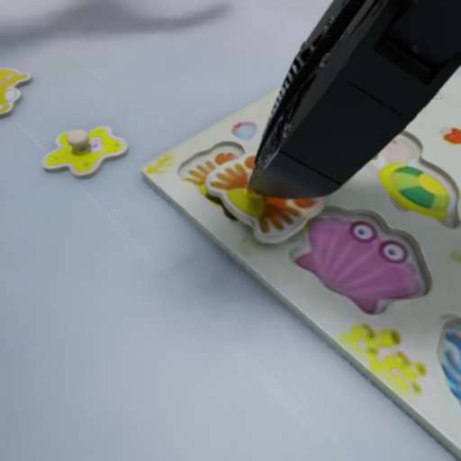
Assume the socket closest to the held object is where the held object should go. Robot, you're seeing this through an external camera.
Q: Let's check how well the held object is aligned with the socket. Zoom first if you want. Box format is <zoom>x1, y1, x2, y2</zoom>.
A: <zoom>170, 70, 450, 350</zoom>
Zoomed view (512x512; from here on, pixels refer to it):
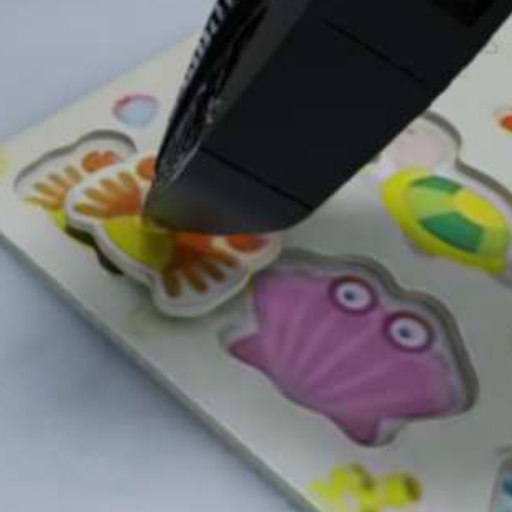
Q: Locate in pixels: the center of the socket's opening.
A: (115, 194)
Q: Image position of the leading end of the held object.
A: (169, 227)
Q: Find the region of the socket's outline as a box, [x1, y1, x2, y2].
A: [14, 129, 217, 274]
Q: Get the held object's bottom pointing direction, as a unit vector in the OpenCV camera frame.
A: [0.03, 0.62, 0.78]
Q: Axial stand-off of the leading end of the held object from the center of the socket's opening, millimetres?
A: 2.7 mm
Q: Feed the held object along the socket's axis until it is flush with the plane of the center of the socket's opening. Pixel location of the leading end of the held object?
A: (169, 233)
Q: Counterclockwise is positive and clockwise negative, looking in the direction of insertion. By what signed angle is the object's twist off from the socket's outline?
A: -2°
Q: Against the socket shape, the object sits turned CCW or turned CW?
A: CW
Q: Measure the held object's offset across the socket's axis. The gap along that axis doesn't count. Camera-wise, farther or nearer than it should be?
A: Nearer
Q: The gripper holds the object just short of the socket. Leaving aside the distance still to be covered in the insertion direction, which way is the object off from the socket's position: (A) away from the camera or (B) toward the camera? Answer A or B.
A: B
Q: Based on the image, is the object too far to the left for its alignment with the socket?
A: No
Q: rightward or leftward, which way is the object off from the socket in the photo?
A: rightward
